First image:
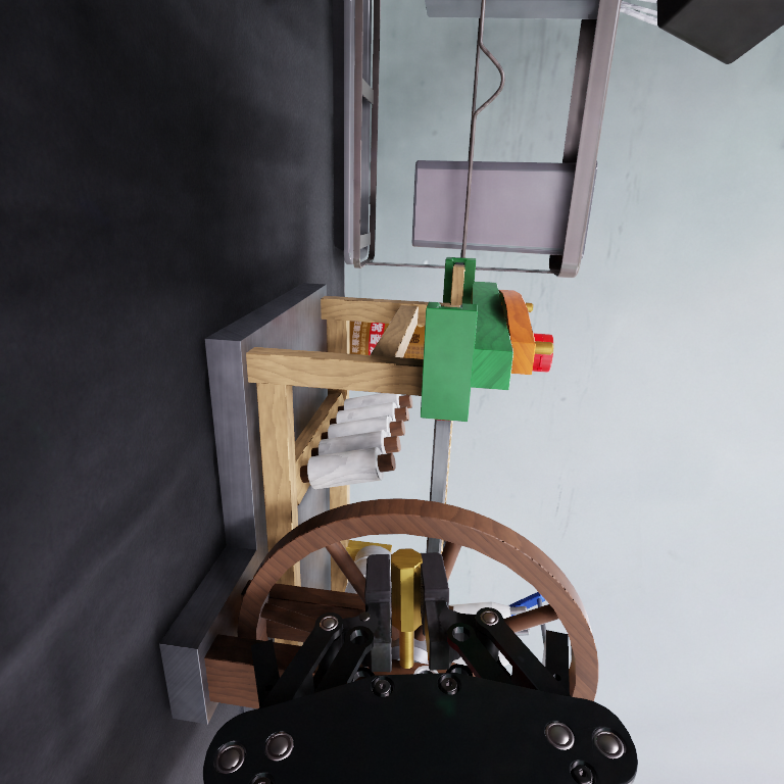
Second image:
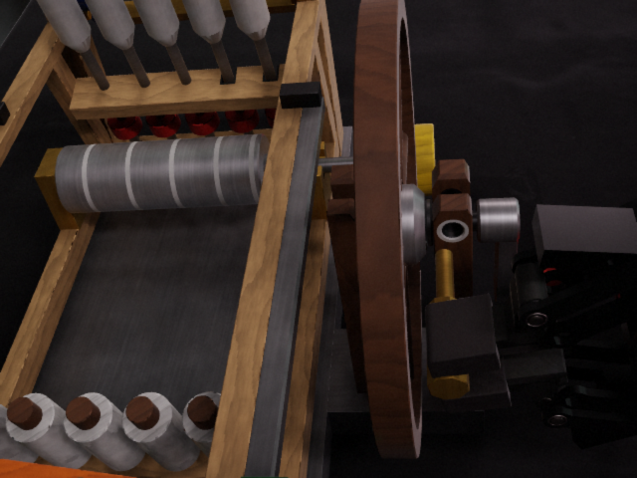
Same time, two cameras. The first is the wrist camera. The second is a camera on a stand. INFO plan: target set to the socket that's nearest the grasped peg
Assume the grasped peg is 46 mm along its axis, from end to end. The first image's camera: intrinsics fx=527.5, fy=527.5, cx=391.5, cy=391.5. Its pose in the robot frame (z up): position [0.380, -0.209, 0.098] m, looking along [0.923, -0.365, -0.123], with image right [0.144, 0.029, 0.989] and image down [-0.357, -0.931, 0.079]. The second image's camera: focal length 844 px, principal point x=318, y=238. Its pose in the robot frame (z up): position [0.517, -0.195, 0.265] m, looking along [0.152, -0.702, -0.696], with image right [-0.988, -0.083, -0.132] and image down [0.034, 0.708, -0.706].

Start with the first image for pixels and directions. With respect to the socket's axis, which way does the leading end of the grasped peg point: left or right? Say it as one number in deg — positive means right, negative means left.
1

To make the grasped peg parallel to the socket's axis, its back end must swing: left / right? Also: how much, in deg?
right, 1°

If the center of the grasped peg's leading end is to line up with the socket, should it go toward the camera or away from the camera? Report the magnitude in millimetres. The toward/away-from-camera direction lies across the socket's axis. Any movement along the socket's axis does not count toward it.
toward, 3.3 mm
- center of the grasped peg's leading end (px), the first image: x=406, y=664
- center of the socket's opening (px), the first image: x=426, y=677
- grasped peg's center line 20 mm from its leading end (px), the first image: x=406, y=620
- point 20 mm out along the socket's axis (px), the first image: x=428, y=632
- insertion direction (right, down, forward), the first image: [0.00, 0.93, 0.36]
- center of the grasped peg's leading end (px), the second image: x=443, y=252
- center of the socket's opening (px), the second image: x=452, y=230
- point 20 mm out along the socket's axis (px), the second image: x=454, y=284
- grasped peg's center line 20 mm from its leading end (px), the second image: x=445, y=307
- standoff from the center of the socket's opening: 1.6 mm
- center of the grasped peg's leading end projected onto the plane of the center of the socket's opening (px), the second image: x=443, y=248
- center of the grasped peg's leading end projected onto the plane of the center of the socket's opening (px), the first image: x=406, y=667

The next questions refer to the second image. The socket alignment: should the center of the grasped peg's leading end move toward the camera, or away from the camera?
toward

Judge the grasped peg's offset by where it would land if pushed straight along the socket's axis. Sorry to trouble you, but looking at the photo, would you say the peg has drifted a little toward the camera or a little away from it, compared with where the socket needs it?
away
